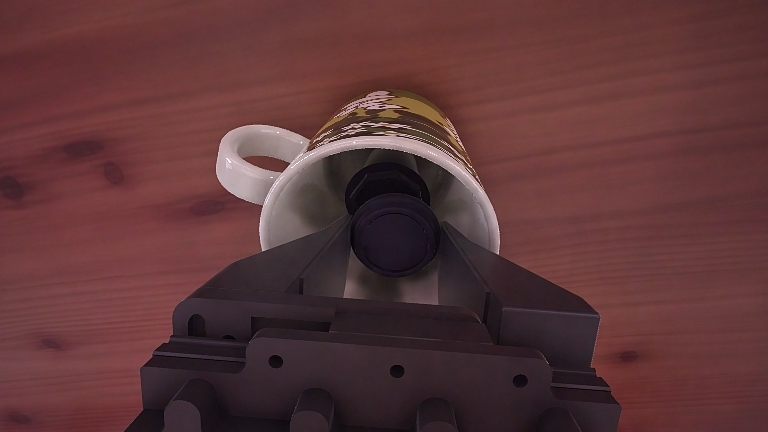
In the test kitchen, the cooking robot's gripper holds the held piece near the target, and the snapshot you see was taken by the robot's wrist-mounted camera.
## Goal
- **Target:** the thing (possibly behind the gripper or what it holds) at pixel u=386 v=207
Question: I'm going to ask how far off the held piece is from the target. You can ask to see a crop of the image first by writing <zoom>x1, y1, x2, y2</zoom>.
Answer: <zoom>330, 130, 490, 290</zoom>
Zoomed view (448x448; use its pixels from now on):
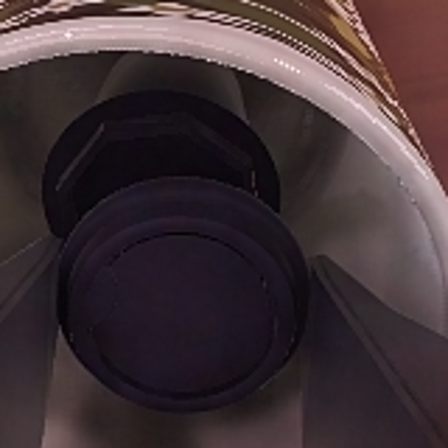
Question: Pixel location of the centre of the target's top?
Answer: [159, 216]
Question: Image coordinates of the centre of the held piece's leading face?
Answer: [182, 294]
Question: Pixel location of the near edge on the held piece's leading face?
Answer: [194, 176]
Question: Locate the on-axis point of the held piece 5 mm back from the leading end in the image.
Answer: [181, 311]
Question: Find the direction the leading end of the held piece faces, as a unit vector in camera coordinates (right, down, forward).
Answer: [0.05, -0.44, 0.90]
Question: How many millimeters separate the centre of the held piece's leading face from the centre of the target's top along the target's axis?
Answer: 10.0 mm
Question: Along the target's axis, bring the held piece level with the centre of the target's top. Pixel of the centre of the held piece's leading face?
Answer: [185, 255]
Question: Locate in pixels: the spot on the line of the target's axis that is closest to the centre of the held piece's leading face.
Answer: [155, 253]
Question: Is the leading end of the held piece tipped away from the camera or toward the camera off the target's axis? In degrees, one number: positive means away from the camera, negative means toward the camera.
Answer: 6
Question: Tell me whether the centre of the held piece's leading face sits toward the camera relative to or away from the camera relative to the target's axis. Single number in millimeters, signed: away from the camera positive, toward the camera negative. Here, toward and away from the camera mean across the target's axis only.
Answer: 6.4
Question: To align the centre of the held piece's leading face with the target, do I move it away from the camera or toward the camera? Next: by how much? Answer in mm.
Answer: 6.4 mm toward
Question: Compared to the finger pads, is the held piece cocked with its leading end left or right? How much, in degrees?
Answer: 0°
